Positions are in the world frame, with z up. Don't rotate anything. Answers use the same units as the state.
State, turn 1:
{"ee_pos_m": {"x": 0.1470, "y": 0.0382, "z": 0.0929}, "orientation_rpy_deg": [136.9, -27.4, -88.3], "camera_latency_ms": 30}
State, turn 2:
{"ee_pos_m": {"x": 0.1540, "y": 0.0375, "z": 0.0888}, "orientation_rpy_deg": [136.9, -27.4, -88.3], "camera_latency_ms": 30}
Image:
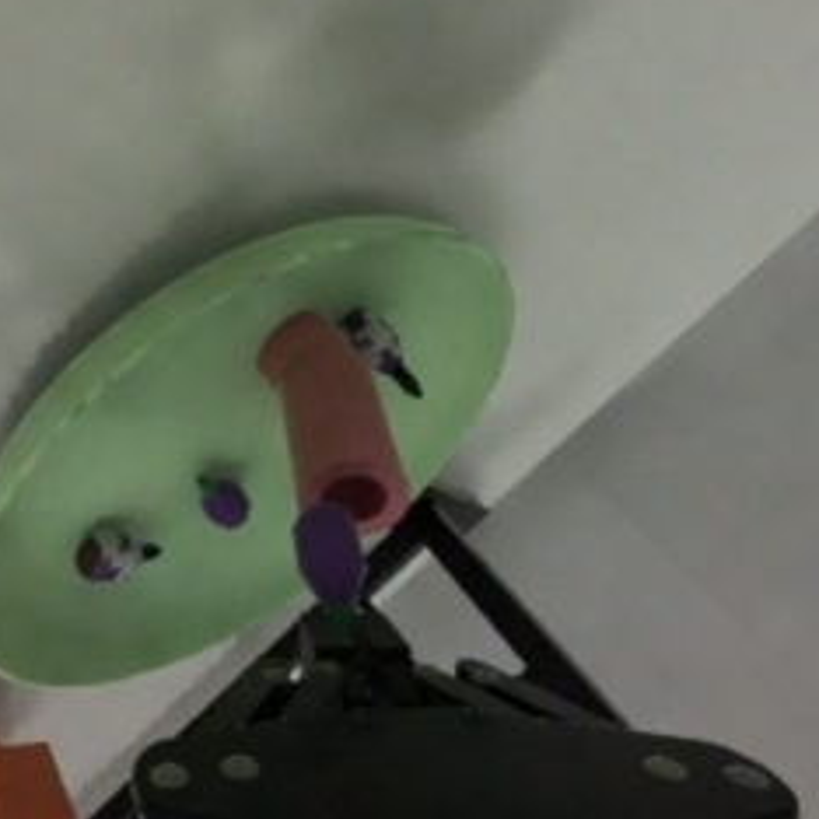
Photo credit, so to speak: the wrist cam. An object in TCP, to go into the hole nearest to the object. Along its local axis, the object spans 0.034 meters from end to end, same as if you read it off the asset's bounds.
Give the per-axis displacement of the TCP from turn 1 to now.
{"x": 0.0070, "y": -0.0007, "z": -0.0041}
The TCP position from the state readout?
{"x": 0.1540, "y": 0.0375, "z": 0.0888}
